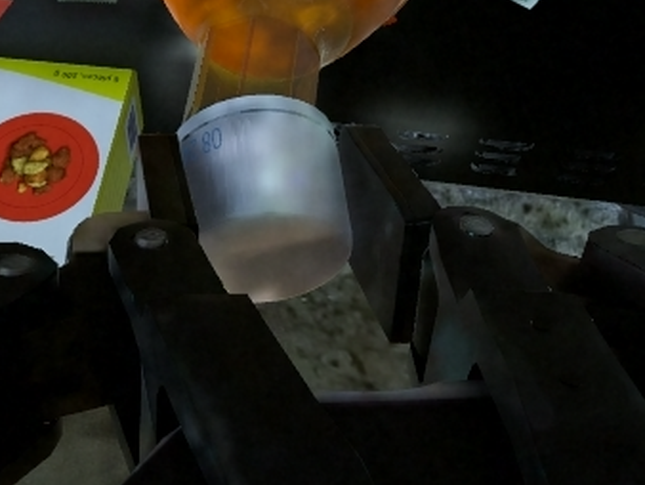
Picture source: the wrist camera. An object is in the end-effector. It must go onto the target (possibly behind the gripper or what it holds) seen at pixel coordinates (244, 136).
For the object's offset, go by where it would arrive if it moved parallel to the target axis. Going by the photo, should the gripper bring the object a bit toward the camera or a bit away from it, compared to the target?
A bit away from the camera, 6.4 mm.

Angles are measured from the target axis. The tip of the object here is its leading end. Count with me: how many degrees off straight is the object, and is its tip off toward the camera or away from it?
2 degrees, away from the camera.

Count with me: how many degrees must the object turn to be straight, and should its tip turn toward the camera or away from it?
2 degrees, toward the camera.

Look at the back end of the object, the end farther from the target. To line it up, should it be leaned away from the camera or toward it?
Away

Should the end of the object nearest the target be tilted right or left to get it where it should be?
right

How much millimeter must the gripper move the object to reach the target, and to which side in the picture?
1.7 mm to the left

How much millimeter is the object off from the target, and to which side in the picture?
1.7 mm to the right

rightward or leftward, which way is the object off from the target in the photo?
rightward
